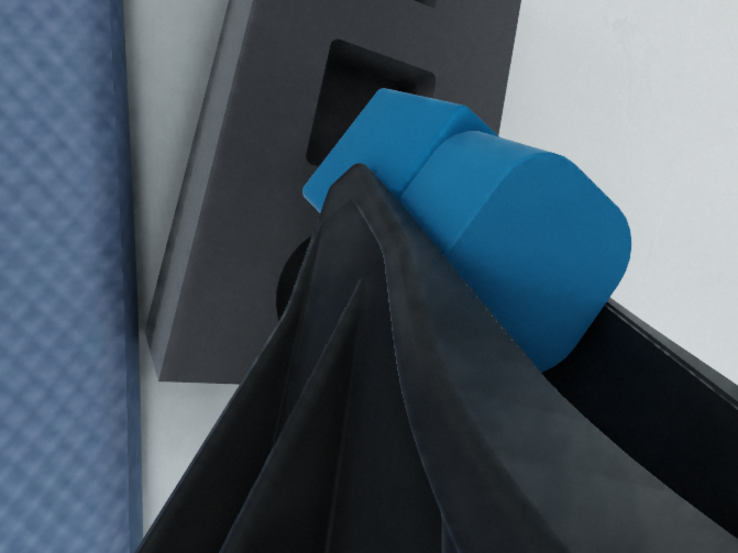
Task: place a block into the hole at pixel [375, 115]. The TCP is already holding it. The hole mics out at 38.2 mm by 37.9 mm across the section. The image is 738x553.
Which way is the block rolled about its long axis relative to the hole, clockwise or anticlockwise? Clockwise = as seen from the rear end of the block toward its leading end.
clockwise
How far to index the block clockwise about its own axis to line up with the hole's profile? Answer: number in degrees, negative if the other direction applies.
-23
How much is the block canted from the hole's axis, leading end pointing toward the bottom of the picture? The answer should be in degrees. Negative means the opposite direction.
-10
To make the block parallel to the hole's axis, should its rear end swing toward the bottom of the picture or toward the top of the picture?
up
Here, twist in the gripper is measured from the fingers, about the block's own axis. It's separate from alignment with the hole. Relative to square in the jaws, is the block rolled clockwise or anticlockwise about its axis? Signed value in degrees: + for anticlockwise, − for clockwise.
-15
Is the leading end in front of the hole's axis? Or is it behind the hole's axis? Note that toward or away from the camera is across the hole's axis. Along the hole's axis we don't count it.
in front
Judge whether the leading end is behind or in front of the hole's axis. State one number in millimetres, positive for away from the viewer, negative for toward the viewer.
-11.5
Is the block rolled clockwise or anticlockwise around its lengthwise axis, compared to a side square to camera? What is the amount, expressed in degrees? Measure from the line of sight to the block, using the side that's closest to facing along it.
8° clockwise
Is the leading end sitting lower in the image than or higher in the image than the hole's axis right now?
lower
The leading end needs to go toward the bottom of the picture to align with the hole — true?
no
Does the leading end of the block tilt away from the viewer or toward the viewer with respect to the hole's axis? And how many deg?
7° away
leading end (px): x=389, y=176
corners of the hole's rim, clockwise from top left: x=332, y=36, x=437, y=74, x=415, y=189, x=304, y=162
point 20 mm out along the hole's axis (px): x=410, y=110
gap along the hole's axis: 27.6 mm
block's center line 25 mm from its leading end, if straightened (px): x=449, y=181
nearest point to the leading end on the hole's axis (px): x=425, y=108
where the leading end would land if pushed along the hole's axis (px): x=342, y=173
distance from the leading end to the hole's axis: 20.4 mm
